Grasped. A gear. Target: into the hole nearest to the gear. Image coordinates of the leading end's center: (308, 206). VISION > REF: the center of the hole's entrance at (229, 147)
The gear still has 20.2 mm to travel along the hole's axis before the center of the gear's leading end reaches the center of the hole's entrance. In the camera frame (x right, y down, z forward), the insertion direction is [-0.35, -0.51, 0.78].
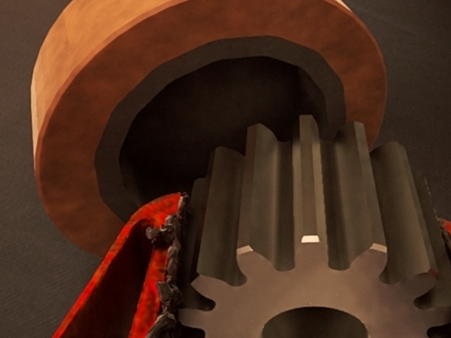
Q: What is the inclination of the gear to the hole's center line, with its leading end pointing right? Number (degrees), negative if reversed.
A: 20.5

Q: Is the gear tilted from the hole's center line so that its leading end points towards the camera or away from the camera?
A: away

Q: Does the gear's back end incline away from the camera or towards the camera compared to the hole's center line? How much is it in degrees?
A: towards, 10.5°
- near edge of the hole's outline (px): (187, 72)
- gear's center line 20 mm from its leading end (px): (313, 307)
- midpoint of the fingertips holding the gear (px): (309, 238)
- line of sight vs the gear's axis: 47.0°
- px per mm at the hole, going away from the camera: 3.4
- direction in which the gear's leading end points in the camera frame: [0.04, -0.51, 0.86]
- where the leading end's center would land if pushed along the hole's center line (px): (268, 134)
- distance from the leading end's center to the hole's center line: 9 mm
